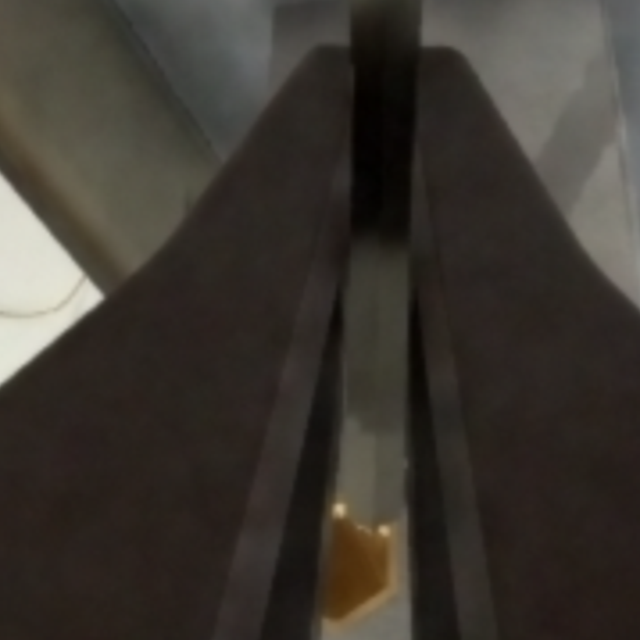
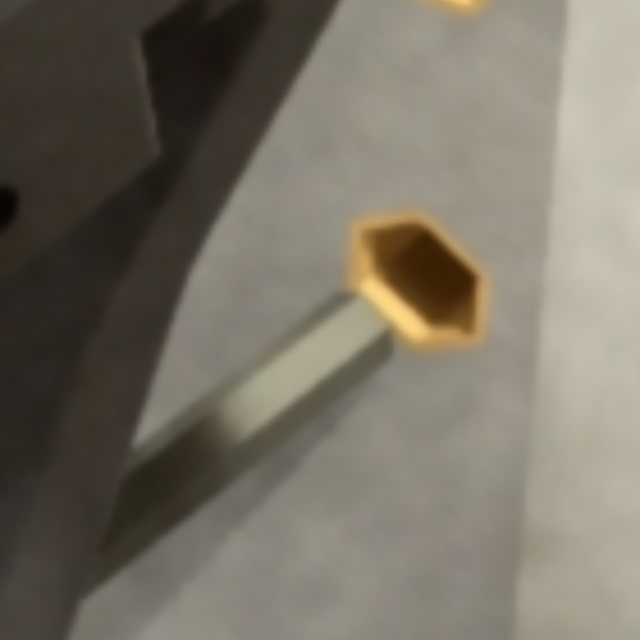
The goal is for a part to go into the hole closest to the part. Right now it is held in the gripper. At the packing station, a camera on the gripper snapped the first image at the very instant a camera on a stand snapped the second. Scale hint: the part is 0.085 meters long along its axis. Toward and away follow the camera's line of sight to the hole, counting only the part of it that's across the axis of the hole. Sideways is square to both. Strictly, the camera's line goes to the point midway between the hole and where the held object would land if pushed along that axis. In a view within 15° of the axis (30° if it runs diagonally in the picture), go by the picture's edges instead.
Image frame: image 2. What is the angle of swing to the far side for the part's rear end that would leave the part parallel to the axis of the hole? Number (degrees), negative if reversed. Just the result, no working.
-17
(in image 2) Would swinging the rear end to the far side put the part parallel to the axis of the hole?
no
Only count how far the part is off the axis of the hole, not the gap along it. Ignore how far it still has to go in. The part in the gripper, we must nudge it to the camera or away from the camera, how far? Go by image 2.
To the camera, 5.1 mm.
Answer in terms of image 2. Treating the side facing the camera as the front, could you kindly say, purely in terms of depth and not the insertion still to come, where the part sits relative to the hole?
Behind it
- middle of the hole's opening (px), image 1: (336,561)
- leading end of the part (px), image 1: (373,501)
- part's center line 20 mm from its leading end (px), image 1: (381,333)
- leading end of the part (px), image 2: (365,324)
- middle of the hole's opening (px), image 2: (417,282)
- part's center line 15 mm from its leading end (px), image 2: (191,455)
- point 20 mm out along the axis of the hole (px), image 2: (237,438)
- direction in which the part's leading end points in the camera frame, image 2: [0.75, -0.55, 0.38]
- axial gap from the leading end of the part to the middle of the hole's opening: 0.7 mm
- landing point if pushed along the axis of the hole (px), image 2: (372,318)
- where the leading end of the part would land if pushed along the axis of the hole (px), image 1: (375,504)
